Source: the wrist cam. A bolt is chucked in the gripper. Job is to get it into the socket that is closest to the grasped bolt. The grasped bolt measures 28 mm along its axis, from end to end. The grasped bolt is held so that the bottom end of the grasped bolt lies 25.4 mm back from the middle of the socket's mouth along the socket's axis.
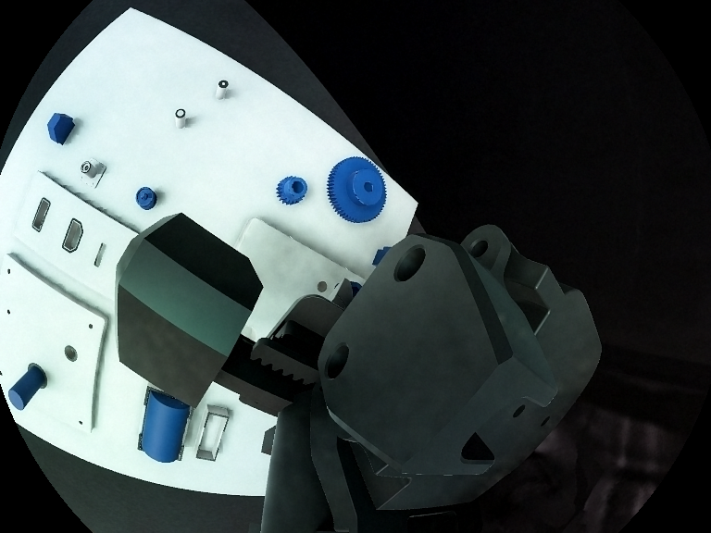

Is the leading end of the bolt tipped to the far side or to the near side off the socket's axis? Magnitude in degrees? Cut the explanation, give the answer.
13.1° to the far side
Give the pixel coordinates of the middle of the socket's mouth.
(322, 286)
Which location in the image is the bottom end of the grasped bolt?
(339, 288)
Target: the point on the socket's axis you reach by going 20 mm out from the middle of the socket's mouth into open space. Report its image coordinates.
(334, 290)
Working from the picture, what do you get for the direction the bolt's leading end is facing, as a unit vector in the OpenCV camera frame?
[-0.39, 0.00, 0.92]
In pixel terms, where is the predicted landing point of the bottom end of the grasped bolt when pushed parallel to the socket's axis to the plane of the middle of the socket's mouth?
(323, 283)
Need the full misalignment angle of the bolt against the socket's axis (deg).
13.1
